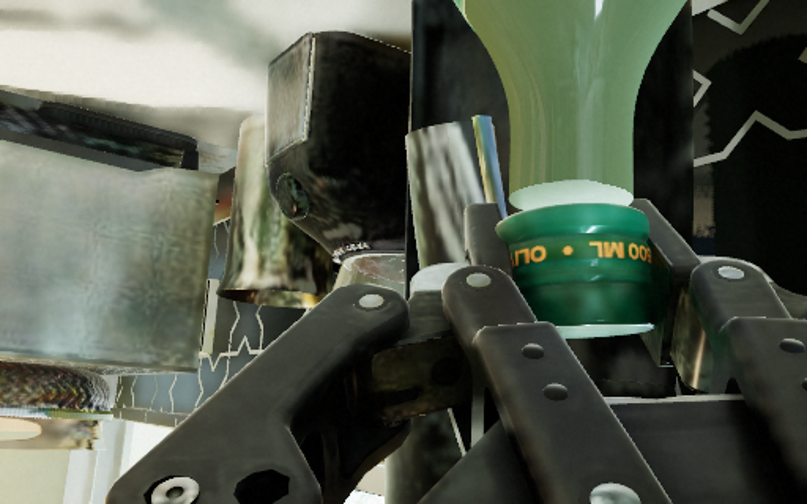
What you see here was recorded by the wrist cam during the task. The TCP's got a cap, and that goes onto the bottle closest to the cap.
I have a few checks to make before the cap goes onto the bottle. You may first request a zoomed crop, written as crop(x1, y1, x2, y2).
crop(450, 90, 700, 340)
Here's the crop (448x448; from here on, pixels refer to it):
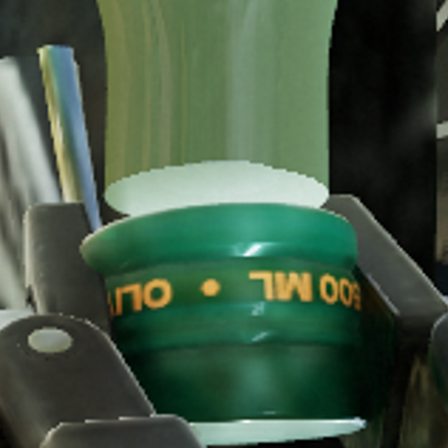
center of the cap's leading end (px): [213, 234]
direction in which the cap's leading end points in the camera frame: [-0.02, -0.98, 0.20]
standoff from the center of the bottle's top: 4.4 mm

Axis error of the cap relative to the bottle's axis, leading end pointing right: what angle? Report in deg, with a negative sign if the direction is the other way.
-4
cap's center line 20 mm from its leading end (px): [225, 406]
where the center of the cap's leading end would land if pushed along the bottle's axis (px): [213, 198]
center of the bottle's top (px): [214, 197]
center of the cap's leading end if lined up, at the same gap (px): [213, 233]

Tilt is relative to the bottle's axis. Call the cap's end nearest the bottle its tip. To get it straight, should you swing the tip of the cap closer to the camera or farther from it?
farther

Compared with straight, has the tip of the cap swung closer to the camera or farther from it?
closer
